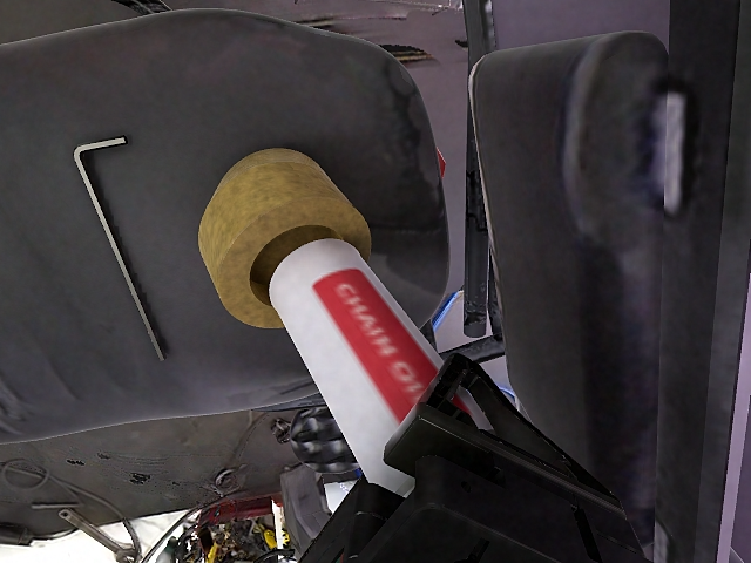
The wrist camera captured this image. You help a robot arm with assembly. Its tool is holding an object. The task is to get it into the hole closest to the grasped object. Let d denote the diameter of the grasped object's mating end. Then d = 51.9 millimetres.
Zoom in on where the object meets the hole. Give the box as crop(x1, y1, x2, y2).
crop(130, 130, 420, 420)
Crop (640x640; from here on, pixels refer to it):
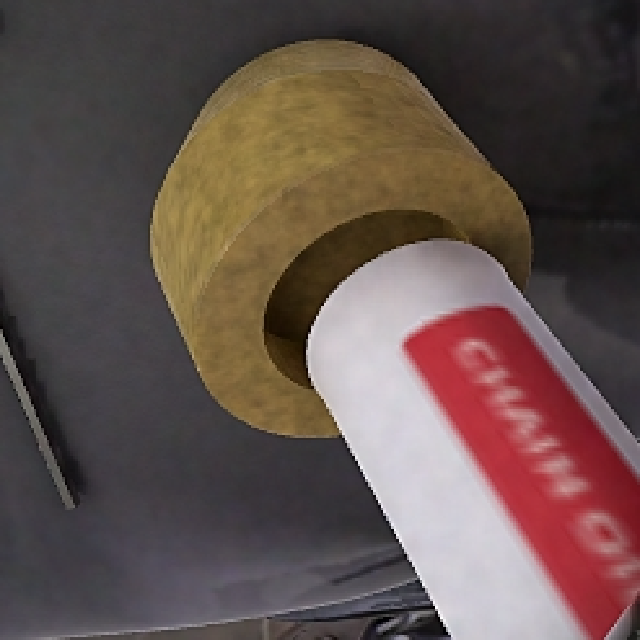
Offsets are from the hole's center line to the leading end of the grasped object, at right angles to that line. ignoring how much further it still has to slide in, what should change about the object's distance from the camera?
make it closer
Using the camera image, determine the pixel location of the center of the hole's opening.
[375, 306]
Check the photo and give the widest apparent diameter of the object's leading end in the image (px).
221 px
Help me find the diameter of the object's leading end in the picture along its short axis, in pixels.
149 px
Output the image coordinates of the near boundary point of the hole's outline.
[326, 232]
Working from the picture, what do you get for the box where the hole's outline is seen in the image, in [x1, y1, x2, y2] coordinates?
[263, 209, 478, 393]
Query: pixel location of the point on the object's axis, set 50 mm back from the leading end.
[510, 480]
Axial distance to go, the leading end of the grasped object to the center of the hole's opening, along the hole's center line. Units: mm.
3 mm
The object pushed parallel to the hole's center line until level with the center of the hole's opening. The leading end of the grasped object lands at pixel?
[405, 320]
